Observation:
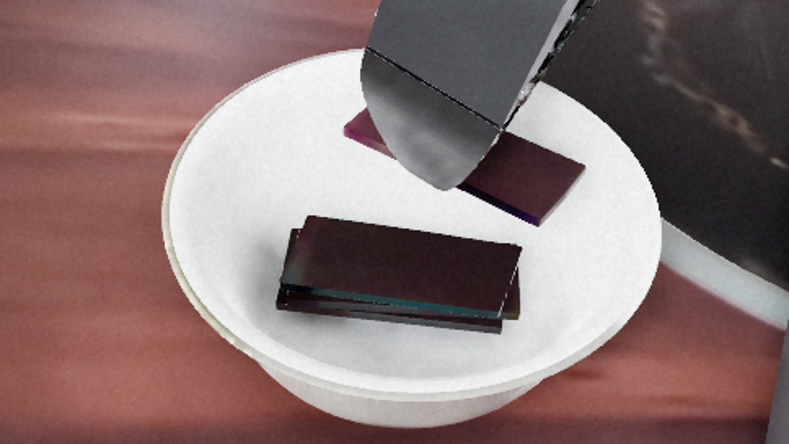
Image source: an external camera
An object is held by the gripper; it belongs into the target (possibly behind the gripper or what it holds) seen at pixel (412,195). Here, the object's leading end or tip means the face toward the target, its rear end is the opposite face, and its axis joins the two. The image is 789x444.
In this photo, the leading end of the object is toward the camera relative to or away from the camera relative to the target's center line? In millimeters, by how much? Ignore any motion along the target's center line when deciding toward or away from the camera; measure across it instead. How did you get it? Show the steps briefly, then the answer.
Leading end at (462, 153), target at (412, 195)
Gap along the axis ≈ 3.3 mm
Pushed straight in, it lands at (461, 164)
Its miss has a component of 35.6 px away from the camera
Scale that way ≈ 2.99 px/mm
Offset = 35.6 / 2.99 = 11.9 mm
=> 11.9 mm away

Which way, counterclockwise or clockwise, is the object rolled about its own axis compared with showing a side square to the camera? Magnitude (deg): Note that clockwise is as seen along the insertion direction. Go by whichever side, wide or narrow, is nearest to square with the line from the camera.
24° clockwise

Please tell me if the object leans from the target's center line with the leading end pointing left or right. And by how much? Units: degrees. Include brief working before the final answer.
Leading end at (462, 153)
10 mm back along its center line: (467, 119)
If it were straight, that would be at (467, 119)
The difference has a component of 0.4 px right
At about 4.52 px/mm, that's 0.4 / 4.52 = 0.1 mm
Its rear end leans asin(0.1 / 10) = 1° that way, so its leading end points left
=> 1° left

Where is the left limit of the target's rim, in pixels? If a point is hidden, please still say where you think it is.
(186, 169)

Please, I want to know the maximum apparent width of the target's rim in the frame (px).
455

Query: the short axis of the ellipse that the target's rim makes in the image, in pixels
319

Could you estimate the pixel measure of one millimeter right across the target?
4.5

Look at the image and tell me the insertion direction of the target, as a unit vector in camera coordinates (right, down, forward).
[-0.06, 0.65, 0.76]

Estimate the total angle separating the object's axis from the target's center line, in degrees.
0
